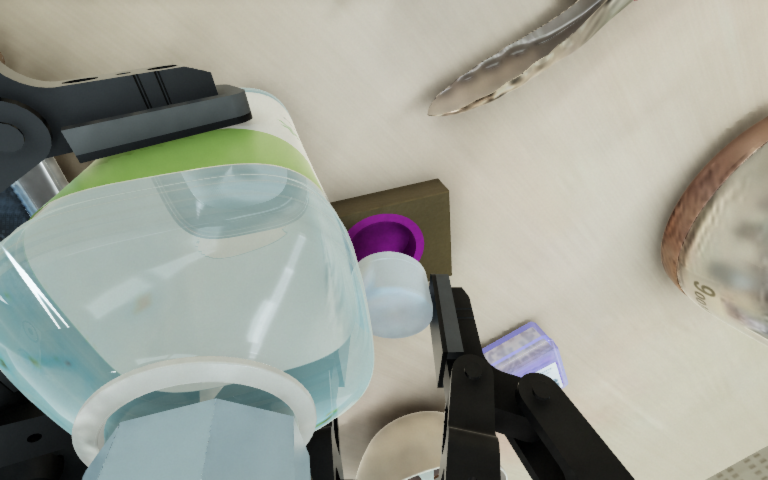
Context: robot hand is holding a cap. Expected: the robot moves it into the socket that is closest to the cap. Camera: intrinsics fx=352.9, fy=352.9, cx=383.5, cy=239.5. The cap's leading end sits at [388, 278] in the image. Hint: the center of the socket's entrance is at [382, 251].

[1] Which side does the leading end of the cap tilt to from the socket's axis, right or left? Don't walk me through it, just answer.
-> Right
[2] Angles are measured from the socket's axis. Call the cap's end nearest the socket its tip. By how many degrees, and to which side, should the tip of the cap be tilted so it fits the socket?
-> 15° to the left
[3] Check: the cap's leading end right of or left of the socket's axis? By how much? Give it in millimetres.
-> Left, 1.7 mm
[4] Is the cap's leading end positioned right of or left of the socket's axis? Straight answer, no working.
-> Left
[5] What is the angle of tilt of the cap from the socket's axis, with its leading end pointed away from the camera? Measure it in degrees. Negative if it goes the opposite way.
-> -3
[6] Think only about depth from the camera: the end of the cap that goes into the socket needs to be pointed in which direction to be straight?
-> Away from the camera
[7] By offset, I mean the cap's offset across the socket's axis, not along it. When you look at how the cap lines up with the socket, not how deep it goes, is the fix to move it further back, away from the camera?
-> Yes
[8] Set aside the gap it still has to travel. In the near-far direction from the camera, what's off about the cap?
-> It's too near the camera.
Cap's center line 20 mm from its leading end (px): [388, 316]
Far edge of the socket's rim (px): [391, 276]
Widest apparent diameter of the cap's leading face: 75 px
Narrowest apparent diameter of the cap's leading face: 52 px
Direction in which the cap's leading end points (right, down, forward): [0.02, -0.65, 0.76]
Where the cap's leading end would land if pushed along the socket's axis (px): [375, 242]
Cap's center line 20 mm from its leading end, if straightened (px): [401, 311]
